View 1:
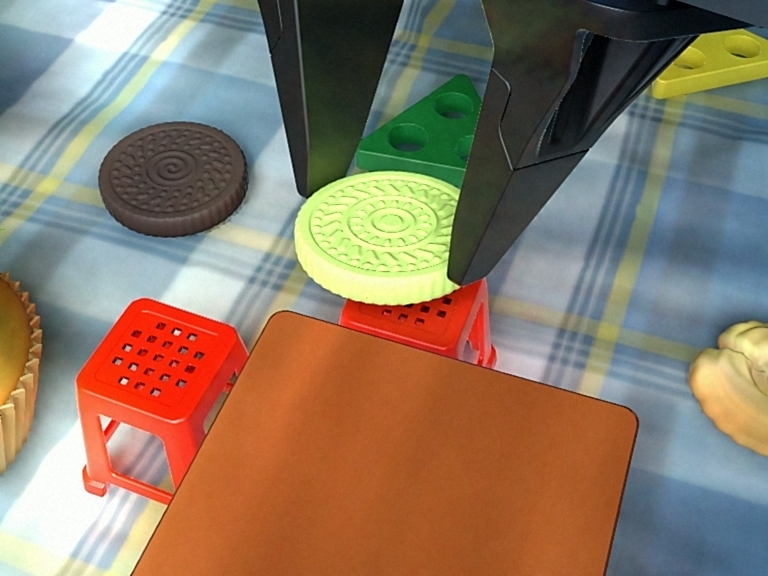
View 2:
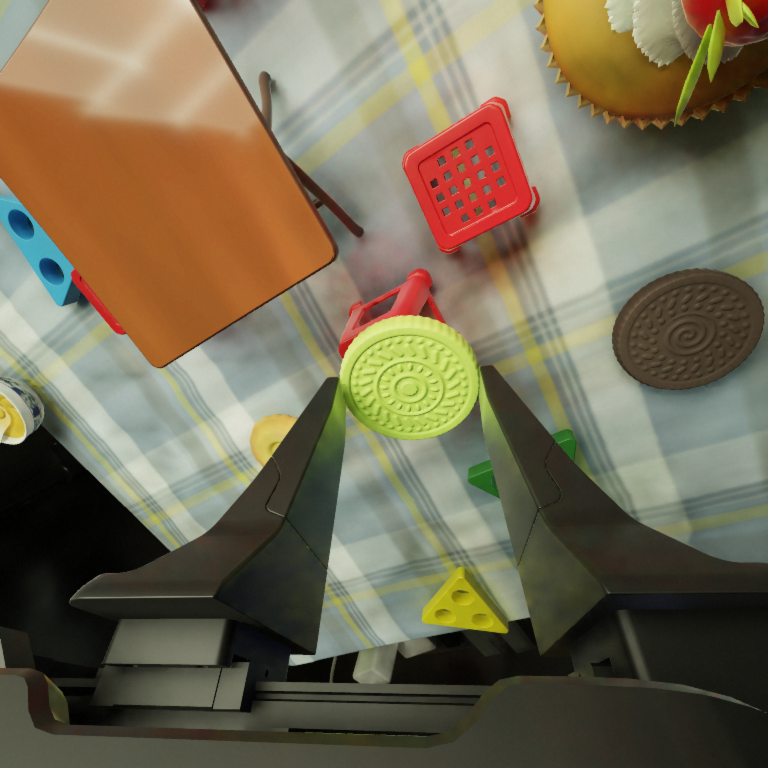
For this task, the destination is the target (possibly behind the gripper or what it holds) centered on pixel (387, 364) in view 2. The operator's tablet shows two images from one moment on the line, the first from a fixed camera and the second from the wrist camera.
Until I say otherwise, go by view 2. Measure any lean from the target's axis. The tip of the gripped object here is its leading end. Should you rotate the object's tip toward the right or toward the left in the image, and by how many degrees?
Toward the right, 11°

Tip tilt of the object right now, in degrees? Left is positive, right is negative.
+11°

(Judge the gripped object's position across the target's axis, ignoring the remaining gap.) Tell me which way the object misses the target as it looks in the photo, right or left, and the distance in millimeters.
Right, 8.5 millimeters

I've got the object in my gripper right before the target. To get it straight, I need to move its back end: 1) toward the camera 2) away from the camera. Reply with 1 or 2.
1

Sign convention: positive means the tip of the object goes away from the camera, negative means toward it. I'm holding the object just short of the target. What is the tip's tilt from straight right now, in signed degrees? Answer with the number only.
-5
